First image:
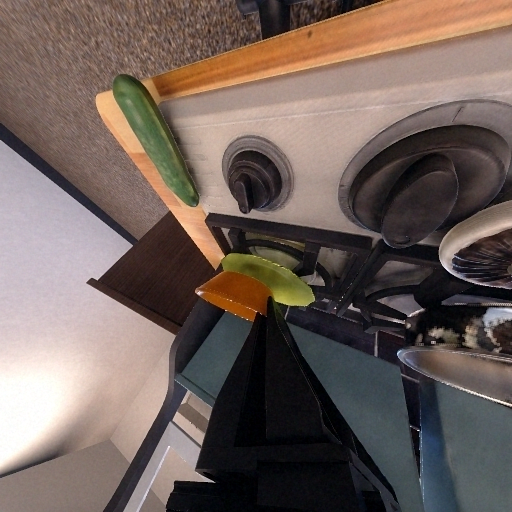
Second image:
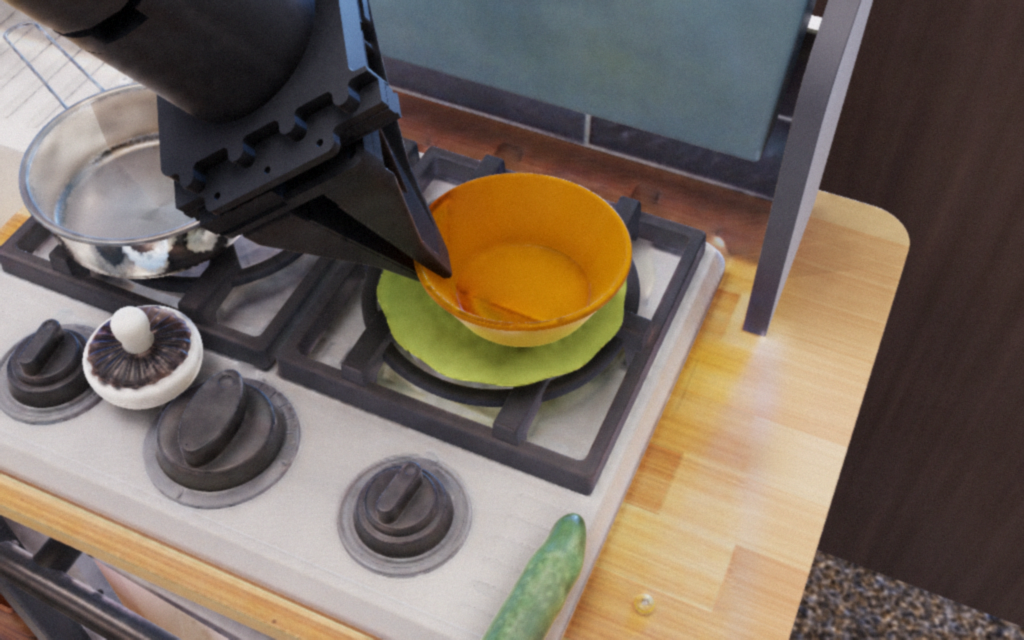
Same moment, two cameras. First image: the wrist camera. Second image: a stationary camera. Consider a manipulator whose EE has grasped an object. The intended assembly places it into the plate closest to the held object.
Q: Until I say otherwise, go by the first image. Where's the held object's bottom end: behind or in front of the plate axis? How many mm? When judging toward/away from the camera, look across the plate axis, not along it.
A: in front, 8.1 mm
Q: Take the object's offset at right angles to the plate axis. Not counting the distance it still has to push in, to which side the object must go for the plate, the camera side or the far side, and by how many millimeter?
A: To the far side, 8.1 mm.
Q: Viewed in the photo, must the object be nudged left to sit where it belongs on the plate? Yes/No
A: No
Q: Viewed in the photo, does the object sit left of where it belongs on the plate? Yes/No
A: Yes
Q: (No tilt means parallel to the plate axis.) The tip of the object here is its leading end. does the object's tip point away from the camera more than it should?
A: no
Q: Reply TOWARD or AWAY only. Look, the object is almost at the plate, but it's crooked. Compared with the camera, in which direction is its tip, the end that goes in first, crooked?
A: TOWARD
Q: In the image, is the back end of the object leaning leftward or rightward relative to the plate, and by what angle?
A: Rightward, 4°
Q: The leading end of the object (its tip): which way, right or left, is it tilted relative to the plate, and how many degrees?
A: Left, 4°
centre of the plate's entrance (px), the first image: (264, 283)
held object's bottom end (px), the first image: (247, 283)
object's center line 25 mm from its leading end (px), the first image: (236, 308)
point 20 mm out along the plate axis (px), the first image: (257, 301)
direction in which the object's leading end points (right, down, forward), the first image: [0.34, -0.82, 0.45]
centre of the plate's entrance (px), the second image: (508, 280)
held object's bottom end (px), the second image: (522, 296)
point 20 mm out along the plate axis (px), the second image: (507, 246)
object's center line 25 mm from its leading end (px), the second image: (521, 247)
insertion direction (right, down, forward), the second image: [0.01, 0.63, 0.78]
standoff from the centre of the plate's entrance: 11.0 mm
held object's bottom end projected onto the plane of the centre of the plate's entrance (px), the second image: (522, 314)
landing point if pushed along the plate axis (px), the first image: (251, 274)
